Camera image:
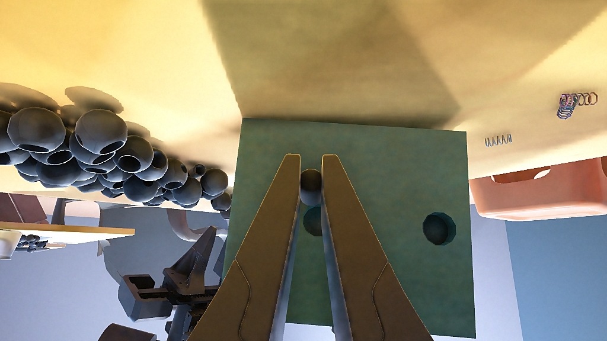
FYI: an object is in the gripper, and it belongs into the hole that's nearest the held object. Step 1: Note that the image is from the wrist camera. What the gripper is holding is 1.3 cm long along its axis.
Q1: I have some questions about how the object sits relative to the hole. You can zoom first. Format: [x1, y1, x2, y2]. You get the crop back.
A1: [250, 120, 370, 240]
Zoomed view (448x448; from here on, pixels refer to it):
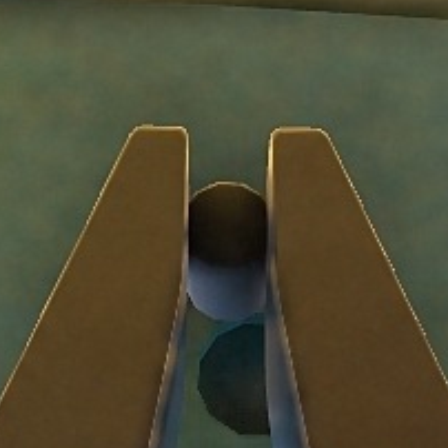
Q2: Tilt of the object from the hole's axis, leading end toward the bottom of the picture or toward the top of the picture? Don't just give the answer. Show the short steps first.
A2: Leading end at [229, 282]
10 mm back along its center line: [227, 236]
If it were straight, that would be at [229, 259]
The difference has a component of 24.0 px toward the top of the picture
At about 12.18 px/mm, that's 24.0 / 12.18 = 2.0 mm
Its rear end leans asin(2.0 / 10) = 12° that way, so its leading end points toward the bottom of the picture
Answer: Down
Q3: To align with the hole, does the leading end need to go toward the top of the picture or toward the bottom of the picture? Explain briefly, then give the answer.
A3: Leading end at [229, 282], hole at [257, 373]
Gap along the axis ≈ 23.3 mm
Pushed straight in, it lands at [228, 321]
Its miss has a component of 51.6 px toward the top of the picture
Scale that way ≈ 9.53 px/mm
Offset = 51.6 / 9.53 = 5.4 mm
Answer: Down
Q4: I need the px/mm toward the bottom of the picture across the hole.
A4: 9.6
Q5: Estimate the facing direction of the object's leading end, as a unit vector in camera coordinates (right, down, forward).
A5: [0.04, 0.44, 0.90]
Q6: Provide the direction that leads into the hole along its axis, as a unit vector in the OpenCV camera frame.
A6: [0.02, 0.25, 0.97]
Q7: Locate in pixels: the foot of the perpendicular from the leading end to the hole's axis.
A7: [264, 343]
